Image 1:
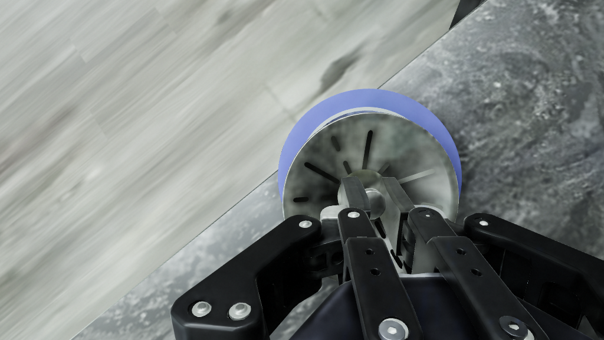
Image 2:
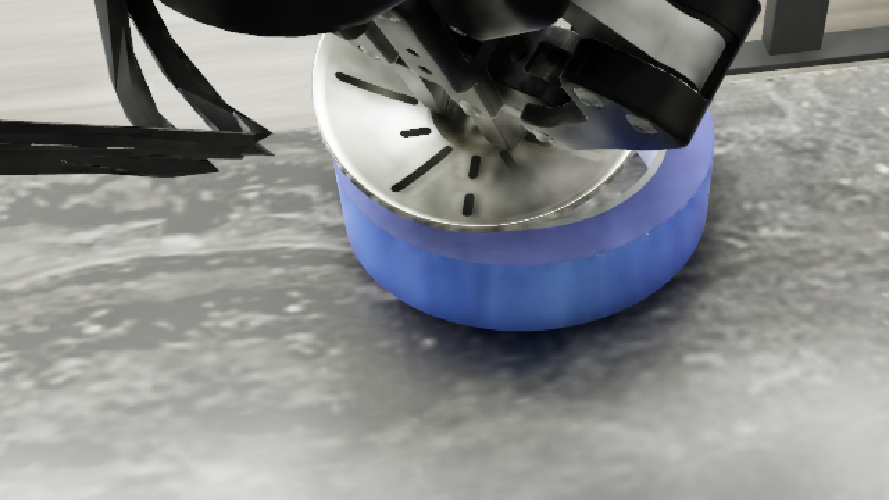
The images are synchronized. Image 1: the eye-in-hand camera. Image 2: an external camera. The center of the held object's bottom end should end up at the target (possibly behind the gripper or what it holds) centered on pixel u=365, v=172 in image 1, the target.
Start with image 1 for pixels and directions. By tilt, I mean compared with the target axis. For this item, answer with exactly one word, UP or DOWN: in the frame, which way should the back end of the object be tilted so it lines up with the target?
UP
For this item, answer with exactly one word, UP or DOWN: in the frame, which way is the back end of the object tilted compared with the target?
DOWN
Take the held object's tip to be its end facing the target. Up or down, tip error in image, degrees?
Up 17.7°
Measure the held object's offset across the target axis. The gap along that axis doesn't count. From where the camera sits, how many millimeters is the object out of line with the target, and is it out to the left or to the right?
1.2 mm, to the left
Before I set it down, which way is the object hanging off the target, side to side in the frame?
Left
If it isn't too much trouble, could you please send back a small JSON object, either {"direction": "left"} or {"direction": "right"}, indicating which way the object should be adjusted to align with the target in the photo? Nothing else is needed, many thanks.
{"direction": "right"}
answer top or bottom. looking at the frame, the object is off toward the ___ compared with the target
bottom
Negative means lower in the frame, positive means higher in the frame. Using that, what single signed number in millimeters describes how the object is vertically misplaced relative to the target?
-14.9 mm
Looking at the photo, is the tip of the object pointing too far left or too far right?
It's pointing too far left.
